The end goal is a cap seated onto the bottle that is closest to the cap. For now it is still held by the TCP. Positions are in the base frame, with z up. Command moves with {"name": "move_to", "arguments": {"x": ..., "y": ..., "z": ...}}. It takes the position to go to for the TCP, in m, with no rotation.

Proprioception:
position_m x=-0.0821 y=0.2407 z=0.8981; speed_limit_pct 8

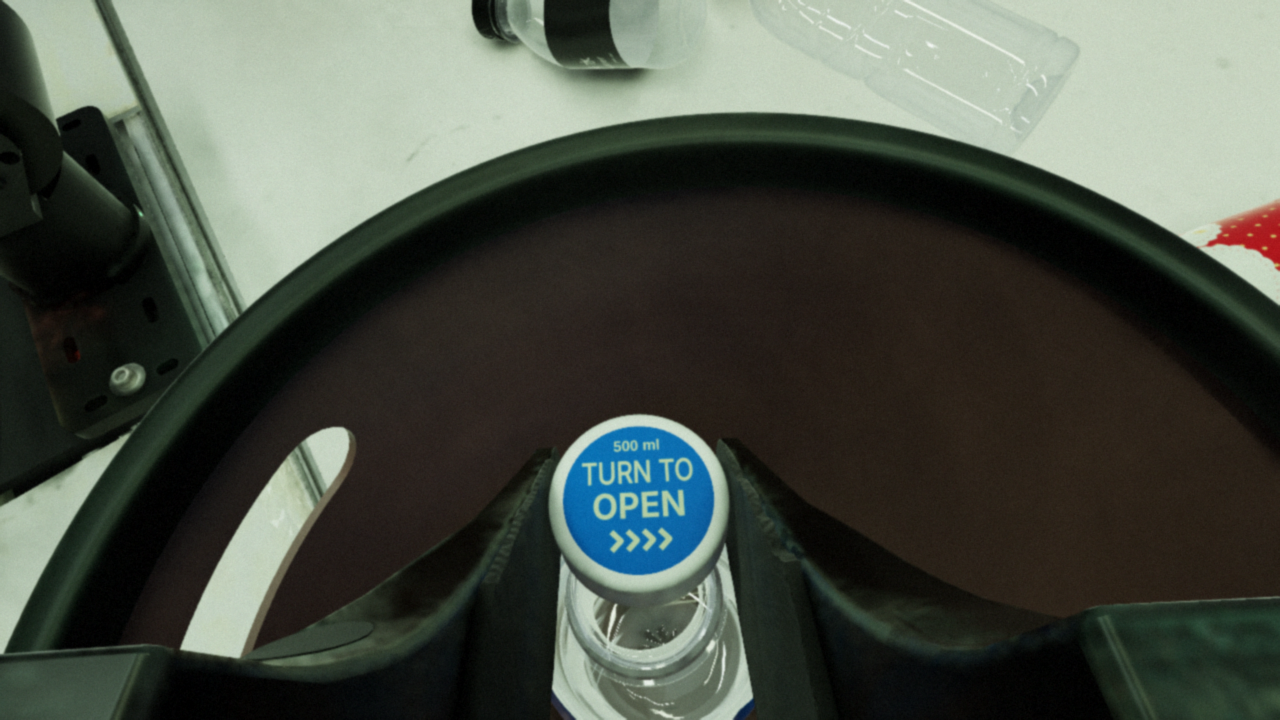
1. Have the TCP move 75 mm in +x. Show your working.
Now at x=-0.0821 y=0.2407 z=0.8981
Move by x=0.0750 y=0.0000 z=0.0000
x: -0.0821 + 0.0750 = -0.0071
y: 0.2407 + 0.0000 = 0.2407
z: 0.8981 + 0.0000 = 0.8981
Final answer: {"name": "move_to", "arguments": {"x": -0.0071, "y": 0.2407, "z": 0.8981}}
